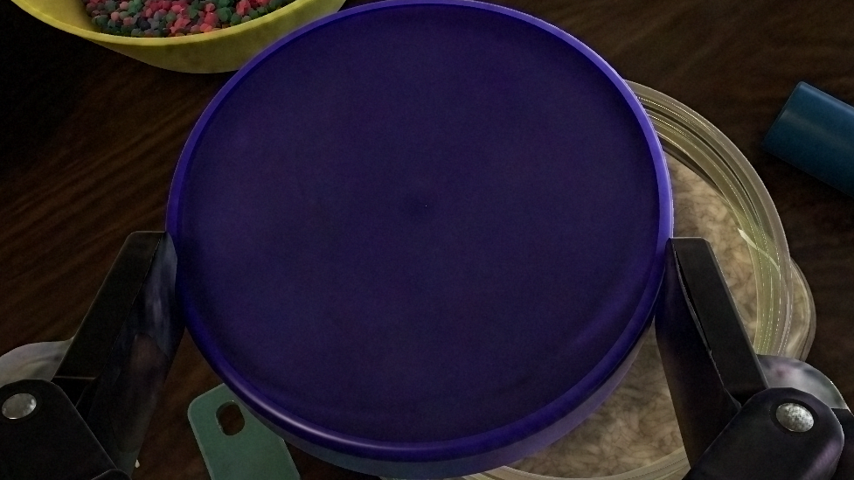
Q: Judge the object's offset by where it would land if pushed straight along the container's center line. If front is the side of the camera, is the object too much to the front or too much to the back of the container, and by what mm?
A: Too much to the back, 1.1 mm.
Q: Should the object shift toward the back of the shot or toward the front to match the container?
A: Toward the front
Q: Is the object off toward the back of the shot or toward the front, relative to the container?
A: Toward the back
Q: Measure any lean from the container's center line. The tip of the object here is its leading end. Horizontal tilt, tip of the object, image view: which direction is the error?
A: Right
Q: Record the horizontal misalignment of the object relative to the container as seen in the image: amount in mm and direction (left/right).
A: 29.0 mm left
